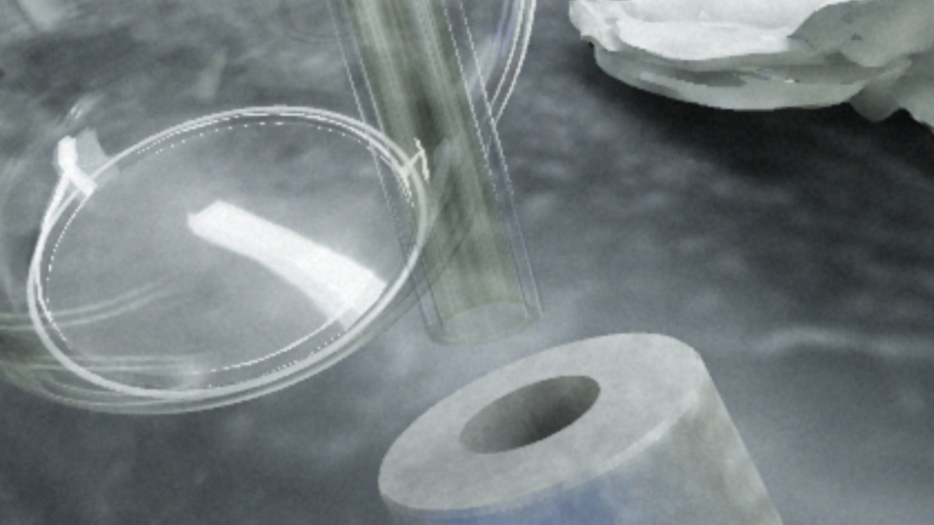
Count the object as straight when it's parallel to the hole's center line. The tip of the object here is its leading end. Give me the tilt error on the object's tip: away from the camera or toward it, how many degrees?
Away from the camera, 7°

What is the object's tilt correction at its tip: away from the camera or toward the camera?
The tip needs 7° toward the camera.

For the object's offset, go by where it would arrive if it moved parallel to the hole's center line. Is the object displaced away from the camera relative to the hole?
No

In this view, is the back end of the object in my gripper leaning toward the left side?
No

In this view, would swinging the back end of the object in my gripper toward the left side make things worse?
No

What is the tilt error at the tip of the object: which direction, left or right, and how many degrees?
Left, 10°
